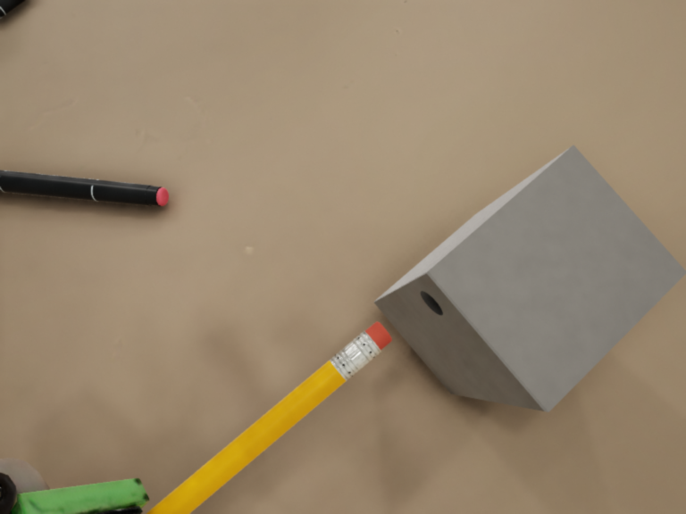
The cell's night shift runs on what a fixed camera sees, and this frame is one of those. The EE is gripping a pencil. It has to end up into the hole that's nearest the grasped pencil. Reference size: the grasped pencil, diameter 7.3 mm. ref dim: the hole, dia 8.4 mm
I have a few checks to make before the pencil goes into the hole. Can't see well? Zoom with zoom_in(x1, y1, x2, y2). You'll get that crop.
zoom_in(310, 250, 480, 420)
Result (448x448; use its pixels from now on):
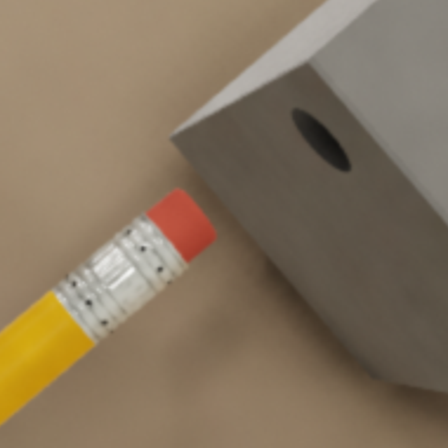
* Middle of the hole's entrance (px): (320, 140)
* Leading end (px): (199, 210)
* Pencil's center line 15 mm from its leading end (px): (86, 305)
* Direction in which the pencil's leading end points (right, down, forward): [0.77, -0.63, 0.10]
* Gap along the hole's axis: 13.3 mm
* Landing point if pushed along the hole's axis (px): (293, 128)
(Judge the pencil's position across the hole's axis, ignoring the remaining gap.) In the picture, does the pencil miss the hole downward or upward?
It misses upward in the picture.
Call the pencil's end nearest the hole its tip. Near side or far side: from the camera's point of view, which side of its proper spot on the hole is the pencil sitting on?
Far side
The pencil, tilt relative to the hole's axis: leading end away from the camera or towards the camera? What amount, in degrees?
7° towards
